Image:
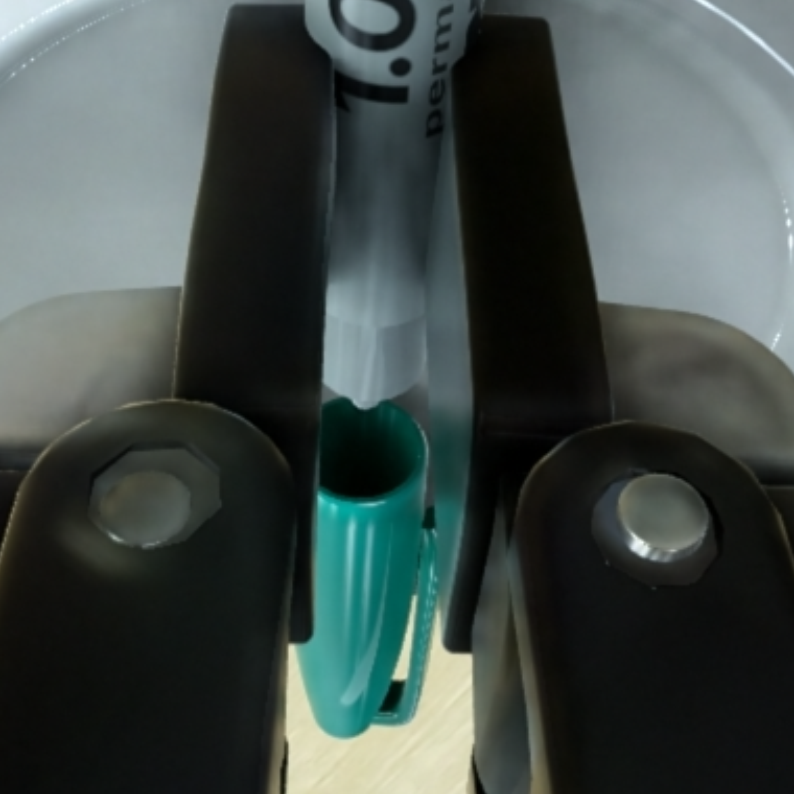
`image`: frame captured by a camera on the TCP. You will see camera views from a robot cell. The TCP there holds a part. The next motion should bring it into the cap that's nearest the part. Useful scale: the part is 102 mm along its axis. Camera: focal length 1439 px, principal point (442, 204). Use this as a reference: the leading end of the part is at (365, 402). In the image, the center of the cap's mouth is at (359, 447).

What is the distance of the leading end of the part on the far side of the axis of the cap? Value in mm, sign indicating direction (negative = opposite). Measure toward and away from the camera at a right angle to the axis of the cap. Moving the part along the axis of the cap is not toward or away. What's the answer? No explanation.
-0.3
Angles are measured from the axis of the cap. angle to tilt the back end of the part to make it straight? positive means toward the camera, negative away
-2°
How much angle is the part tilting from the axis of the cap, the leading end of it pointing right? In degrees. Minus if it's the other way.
0
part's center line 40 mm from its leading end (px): (390, 45)
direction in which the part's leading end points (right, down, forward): [-0.08, 0.69, 0.72]
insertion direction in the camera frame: [-0.07, 0.72, 0.69]
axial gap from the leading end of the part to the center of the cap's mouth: 6.9 mm
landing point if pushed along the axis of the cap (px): (363, 450)
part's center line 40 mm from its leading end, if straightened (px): (386, 31)
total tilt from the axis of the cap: 2°
